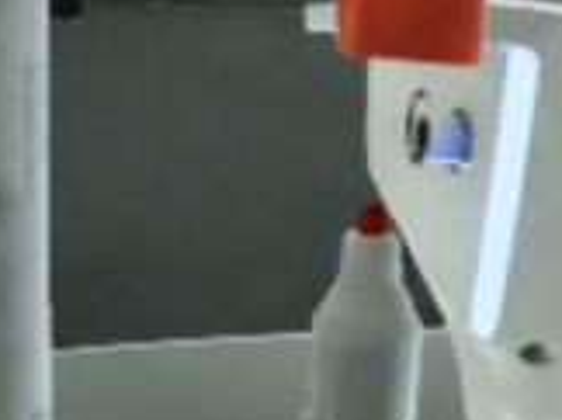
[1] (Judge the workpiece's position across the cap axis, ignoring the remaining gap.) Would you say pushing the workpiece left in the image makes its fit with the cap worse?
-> Yes
